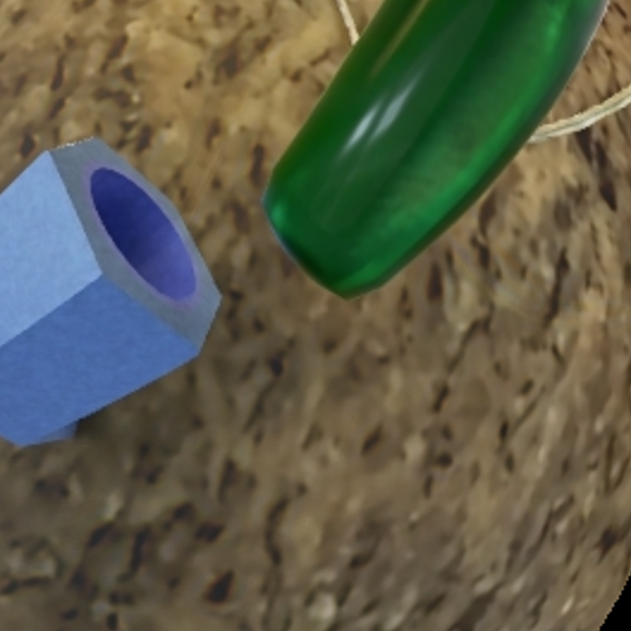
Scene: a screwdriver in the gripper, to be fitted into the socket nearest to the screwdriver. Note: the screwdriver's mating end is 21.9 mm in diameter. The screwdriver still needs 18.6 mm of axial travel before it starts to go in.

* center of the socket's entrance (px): [146, 231]
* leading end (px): [297, 259]
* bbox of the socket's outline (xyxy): [90, 167, 195, 301]
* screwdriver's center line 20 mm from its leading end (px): [410, 131]
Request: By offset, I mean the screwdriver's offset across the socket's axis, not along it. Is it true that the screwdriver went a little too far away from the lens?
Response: No
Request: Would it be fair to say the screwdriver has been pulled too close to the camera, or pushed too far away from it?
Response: pulled
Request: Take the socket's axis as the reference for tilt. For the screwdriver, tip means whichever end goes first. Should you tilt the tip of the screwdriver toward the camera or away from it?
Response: away
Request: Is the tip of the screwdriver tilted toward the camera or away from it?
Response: toward
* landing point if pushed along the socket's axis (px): [178, 338]
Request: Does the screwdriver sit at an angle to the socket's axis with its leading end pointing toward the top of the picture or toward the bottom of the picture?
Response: down
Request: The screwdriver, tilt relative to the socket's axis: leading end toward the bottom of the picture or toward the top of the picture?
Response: down
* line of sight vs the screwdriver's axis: 83 degrees
